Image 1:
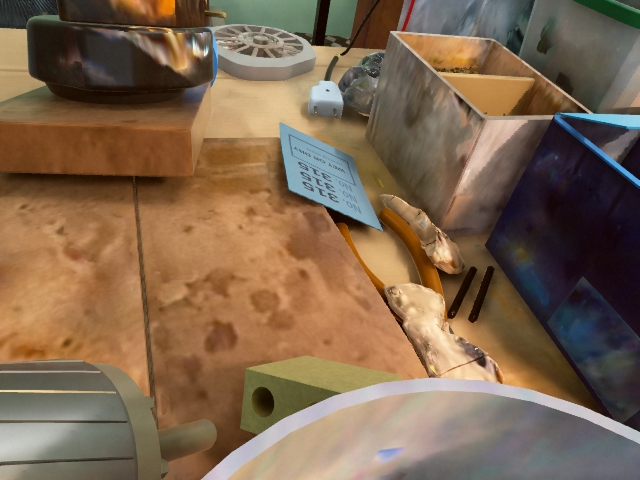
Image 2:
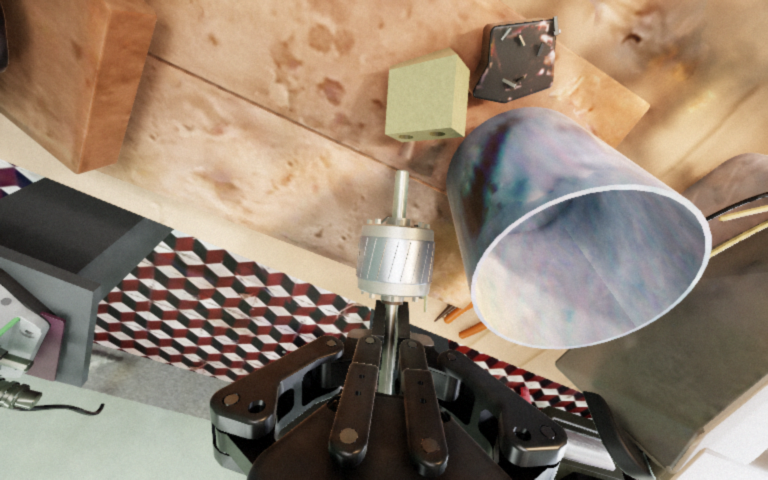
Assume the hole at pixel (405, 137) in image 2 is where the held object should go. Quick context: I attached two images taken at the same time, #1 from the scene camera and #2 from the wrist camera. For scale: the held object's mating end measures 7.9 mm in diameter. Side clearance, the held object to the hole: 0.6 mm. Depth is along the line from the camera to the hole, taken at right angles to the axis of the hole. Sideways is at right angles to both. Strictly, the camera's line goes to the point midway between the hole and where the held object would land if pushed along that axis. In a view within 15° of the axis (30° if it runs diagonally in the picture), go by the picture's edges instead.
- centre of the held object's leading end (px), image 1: (207, 433)
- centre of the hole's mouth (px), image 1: (262, 401)
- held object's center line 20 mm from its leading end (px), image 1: (147, 450)
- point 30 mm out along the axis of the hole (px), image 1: (186, 426)
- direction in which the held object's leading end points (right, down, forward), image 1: [0.51, 0.17, 0.85]
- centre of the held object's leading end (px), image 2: (402, 171)
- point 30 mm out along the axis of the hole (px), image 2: (401, 190)
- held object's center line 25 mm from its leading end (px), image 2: (399, 213)
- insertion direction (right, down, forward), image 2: [0.07, -1.00, -0.06]
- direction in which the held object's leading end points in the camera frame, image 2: [0.08, -1.00, 0.01]
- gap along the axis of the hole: 18.3 mm
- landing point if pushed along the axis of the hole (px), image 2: (404, 140)
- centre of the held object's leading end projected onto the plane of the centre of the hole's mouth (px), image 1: (251, 418)
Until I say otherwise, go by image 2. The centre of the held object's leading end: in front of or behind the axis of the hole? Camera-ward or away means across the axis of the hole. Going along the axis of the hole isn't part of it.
behind
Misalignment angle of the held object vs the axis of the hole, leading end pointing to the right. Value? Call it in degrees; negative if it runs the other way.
1
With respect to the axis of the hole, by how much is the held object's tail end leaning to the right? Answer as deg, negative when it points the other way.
-1
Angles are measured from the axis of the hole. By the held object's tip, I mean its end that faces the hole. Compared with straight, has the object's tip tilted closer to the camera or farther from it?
Farther from the camera.
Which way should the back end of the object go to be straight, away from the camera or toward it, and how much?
Away from the camera, 4 degrees.
